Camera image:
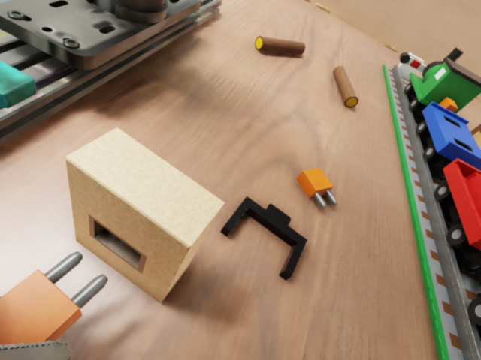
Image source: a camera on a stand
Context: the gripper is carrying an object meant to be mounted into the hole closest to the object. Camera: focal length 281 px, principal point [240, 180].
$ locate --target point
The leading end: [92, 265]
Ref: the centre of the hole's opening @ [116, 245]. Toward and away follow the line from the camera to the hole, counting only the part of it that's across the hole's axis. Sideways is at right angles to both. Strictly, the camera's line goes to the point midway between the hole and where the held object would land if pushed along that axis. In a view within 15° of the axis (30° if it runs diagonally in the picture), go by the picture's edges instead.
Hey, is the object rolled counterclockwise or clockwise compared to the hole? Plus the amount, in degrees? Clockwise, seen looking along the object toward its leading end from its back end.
1° clockwise

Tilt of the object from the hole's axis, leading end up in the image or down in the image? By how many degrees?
3° down
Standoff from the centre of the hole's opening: 0.0141 m

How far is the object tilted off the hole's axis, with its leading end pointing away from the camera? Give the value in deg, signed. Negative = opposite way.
-5

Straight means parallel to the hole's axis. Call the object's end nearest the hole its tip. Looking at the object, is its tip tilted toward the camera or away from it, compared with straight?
toward

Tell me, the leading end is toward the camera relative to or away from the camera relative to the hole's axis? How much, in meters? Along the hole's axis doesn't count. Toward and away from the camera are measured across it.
0.0055 m toward

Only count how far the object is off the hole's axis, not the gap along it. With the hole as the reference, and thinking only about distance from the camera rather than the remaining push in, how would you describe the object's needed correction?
Further from the camera
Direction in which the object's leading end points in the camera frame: [0.53, -0.55, 0.65]
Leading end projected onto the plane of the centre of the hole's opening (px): [118, 241]

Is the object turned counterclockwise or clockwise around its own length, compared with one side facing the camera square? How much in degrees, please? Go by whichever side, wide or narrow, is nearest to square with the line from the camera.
17° counterclockwise
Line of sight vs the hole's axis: 70°
